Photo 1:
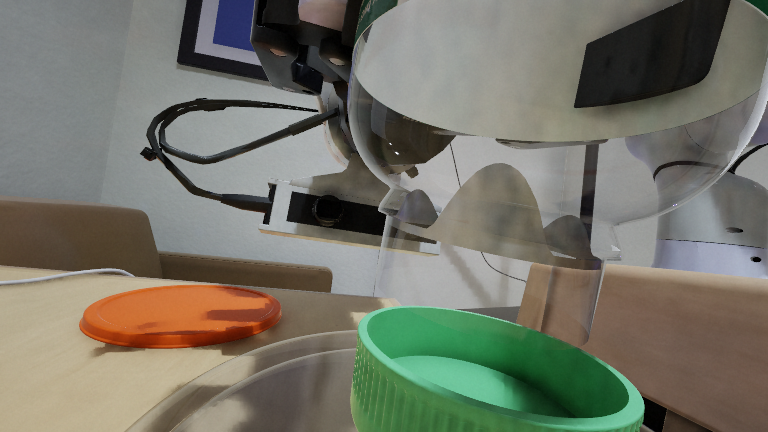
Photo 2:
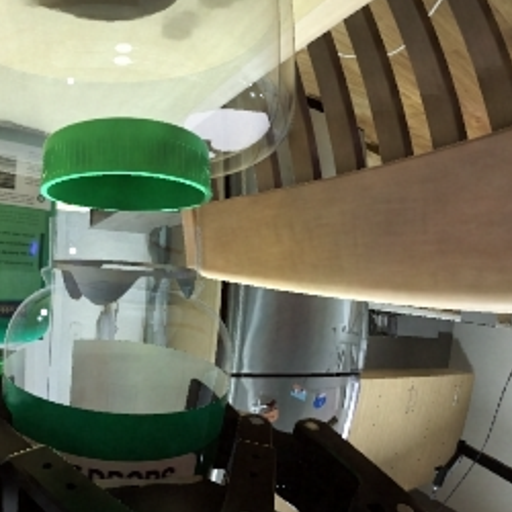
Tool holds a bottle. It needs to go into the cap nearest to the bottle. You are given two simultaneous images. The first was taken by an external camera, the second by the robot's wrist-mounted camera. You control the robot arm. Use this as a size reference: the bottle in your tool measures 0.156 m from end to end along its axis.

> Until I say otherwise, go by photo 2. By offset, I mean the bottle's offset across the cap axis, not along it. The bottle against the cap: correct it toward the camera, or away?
away
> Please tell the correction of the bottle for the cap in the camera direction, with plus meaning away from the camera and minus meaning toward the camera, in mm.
+4.8 mm
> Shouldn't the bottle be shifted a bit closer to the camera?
No
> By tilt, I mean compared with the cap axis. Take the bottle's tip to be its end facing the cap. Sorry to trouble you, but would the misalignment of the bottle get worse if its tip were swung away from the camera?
No
